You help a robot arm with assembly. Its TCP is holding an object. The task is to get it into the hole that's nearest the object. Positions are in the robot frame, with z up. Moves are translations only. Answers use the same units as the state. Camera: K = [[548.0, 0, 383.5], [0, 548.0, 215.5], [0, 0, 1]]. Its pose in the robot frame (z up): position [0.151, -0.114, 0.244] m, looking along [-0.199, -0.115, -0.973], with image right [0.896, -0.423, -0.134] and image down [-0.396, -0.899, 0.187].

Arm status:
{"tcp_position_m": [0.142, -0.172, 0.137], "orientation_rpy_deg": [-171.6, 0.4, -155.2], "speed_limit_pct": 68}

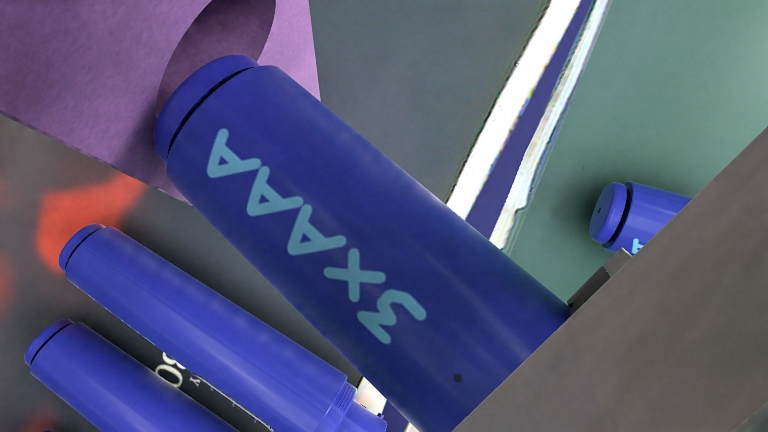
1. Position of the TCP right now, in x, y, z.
[0.142, -0.172, 0.137]
